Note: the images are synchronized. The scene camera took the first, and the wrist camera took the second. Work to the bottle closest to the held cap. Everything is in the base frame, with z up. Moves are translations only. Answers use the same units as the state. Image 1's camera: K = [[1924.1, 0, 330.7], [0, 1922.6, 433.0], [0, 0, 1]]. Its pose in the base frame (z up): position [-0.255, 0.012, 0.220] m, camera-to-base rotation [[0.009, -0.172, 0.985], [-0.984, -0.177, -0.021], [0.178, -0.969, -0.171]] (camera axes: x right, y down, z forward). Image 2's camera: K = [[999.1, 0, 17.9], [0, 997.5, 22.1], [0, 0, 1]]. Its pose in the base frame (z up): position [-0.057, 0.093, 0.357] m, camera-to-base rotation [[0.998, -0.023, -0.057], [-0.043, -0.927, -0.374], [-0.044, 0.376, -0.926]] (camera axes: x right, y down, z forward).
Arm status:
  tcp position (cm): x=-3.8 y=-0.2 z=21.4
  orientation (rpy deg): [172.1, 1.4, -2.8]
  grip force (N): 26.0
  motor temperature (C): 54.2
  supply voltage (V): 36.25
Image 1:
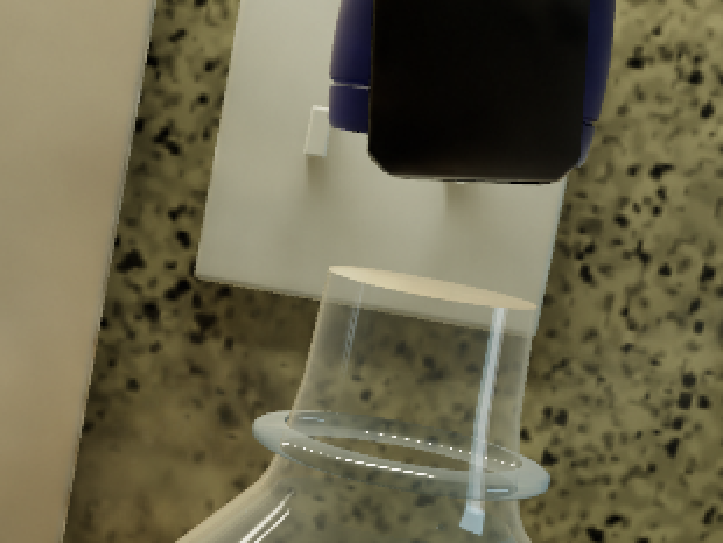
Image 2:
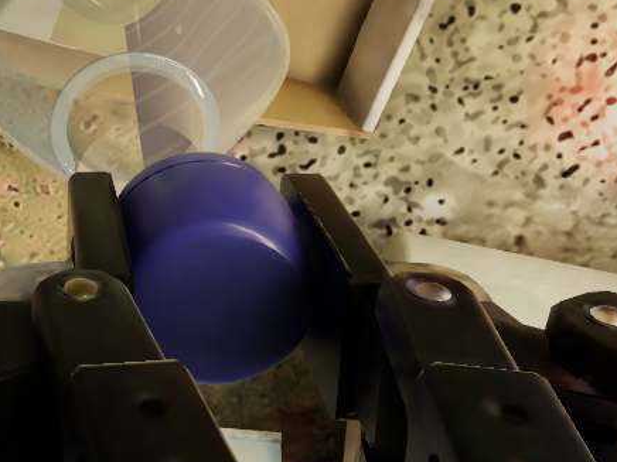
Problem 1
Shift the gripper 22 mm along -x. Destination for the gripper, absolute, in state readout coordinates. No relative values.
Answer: x=-6.0 y=-0.2 z=21.4
